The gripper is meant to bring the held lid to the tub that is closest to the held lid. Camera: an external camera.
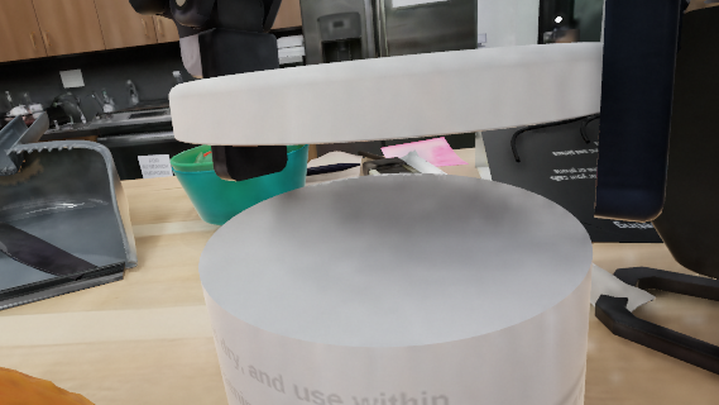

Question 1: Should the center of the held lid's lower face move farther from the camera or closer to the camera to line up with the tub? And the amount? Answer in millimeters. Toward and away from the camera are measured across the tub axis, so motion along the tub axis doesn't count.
5.2 mm closer
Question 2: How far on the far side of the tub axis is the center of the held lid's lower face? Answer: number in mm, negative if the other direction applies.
5.2
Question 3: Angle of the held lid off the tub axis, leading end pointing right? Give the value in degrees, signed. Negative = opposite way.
-1.3
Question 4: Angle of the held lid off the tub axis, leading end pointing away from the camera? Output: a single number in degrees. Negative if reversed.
-3.5
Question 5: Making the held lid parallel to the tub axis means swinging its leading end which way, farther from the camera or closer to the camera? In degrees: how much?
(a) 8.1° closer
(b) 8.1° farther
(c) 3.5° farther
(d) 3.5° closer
c
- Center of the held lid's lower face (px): (378, 114)
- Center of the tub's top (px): (379, 223)
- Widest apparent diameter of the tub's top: 397 px
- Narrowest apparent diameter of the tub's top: 171 px
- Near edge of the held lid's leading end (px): (385, 142)
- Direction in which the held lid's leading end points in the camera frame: [0.09, 0.97, 0.22]
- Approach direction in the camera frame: [0.12, 0.95, 0.27]
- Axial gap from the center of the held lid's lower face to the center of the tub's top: 21.7 mm
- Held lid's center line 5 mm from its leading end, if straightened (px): (376, 90)
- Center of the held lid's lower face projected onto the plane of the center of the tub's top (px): (386, 213)
